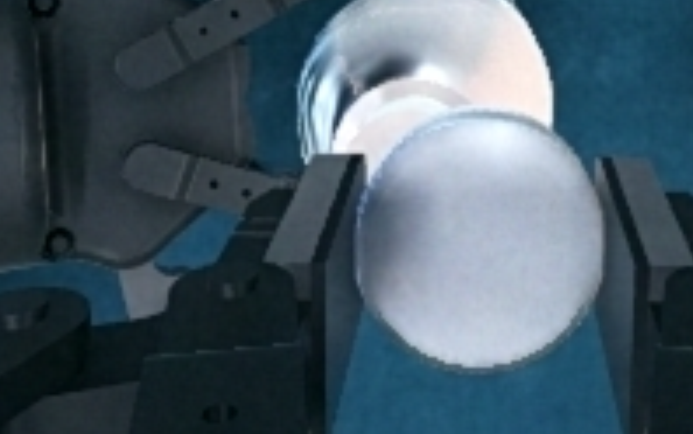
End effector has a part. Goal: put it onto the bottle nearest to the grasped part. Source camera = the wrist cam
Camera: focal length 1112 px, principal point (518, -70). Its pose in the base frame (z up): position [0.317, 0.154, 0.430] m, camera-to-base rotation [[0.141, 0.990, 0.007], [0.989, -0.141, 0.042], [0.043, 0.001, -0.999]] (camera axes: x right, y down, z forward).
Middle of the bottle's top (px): (408, 178)
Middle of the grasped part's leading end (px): (480, 215)
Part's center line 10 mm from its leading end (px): (479, 235)
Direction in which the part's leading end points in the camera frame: [-0.03, -0.01, 1.00]
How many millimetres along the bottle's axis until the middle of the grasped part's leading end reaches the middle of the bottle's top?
Unclear from nearly end-on: probably 25 to 47 mm. A look from the side would help.
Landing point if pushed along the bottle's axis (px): (478, 153)
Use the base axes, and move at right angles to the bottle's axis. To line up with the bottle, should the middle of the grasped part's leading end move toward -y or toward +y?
-y
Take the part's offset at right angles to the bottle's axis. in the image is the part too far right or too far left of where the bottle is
too far right
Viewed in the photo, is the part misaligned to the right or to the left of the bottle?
Right
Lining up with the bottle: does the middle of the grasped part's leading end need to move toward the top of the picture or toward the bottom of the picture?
Down
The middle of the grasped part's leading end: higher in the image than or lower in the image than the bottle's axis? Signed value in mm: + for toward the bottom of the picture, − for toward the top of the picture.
-4
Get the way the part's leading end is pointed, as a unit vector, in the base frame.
[-0.01, 0.01, -1.00]
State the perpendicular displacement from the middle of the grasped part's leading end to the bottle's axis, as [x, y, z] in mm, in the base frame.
[2.6, -13.2, 0.0]
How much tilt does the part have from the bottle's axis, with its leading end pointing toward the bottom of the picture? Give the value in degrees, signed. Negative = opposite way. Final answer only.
-1
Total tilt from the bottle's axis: 1°
